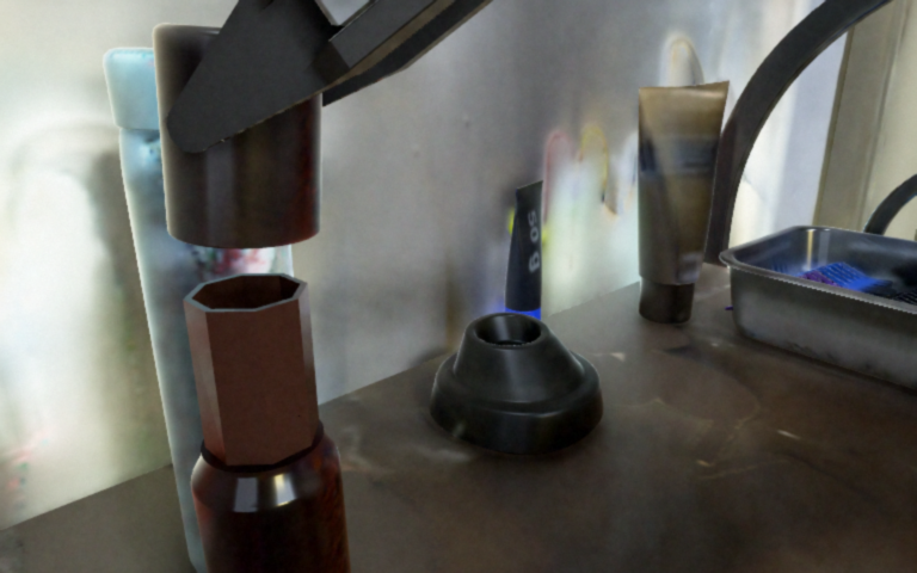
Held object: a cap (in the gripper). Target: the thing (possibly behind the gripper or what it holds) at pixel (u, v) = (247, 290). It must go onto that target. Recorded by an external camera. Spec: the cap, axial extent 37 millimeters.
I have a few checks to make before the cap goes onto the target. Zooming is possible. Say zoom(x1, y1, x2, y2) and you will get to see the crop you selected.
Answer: zoom(100, 70, 400, 370)
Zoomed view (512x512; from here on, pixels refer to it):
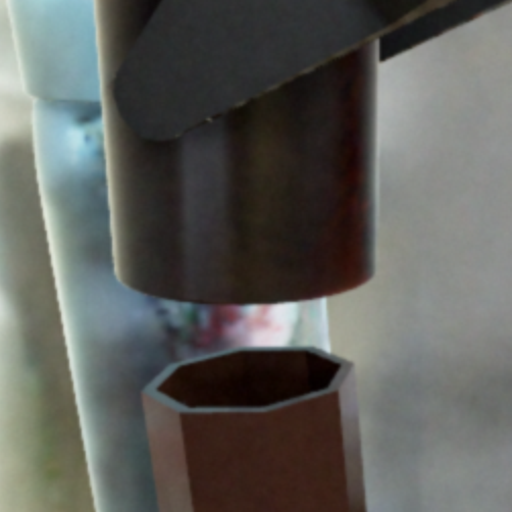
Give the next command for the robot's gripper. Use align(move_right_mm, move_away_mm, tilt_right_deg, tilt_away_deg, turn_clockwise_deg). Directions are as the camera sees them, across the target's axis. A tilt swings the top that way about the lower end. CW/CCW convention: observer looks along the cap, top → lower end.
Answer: align(-1.3, -2.1, -3, 2, 0)
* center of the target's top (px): (251,376)
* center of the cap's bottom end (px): (251,270)
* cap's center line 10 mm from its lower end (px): (247,184)
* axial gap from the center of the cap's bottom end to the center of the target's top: 1.23 cm
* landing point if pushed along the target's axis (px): (262,369)
